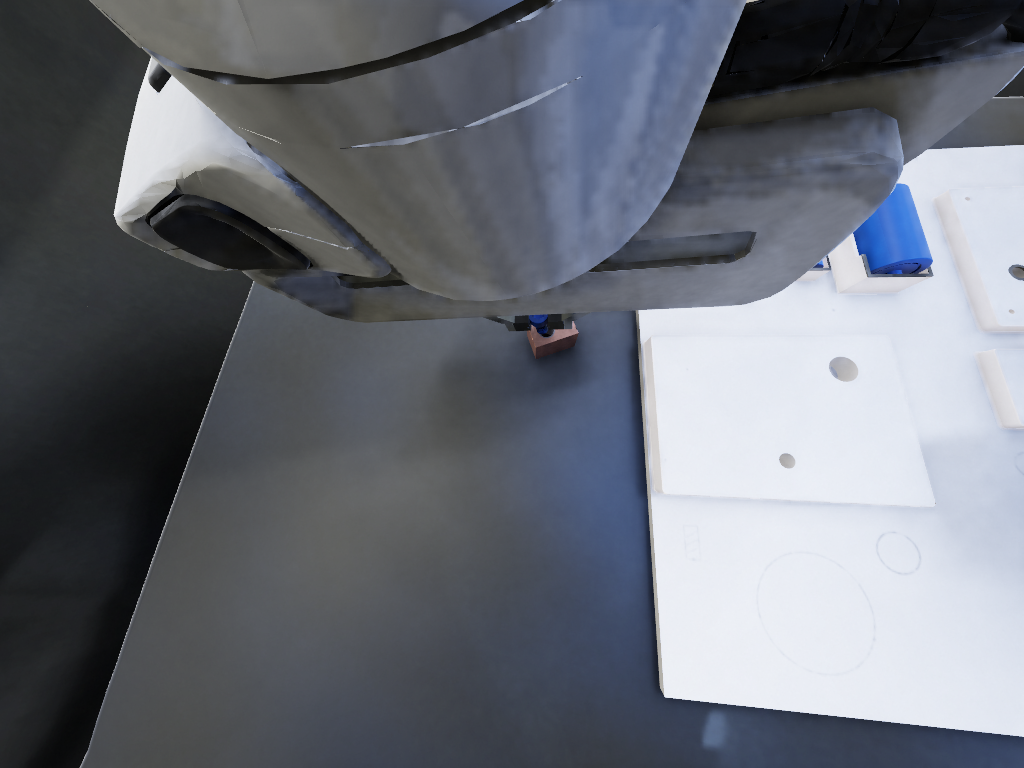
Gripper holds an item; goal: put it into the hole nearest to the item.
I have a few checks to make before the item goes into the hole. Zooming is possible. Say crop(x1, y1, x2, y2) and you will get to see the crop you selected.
crop(500, 280, 600, 380)
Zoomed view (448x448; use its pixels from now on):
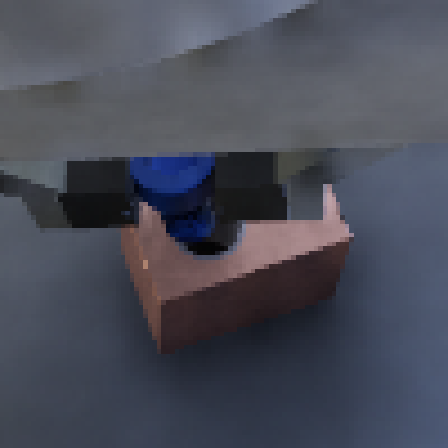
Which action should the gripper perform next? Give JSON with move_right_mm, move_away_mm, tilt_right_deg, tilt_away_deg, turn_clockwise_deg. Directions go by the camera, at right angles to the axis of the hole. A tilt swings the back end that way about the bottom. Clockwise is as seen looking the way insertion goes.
{"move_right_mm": 2.9, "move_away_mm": 0.0, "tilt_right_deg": 5, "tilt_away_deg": 4, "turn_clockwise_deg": 0}
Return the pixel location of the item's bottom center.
(190, 219)
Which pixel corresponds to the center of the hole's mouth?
(208, 226)
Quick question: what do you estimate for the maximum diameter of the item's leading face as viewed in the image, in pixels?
54 px
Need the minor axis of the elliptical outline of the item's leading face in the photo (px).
50 px
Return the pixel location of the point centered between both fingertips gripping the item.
(182, 178)
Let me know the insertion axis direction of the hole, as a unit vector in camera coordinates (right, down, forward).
[0.08, 0.24, 0.97]
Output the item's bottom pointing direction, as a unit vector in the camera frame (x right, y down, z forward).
[0.17, 0.17, 0.97]
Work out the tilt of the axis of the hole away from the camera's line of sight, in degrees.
24°
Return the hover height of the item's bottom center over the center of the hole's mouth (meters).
0.0023 m
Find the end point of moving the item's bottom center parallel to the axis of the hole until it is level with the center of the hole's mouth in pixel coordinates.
(190, 225)
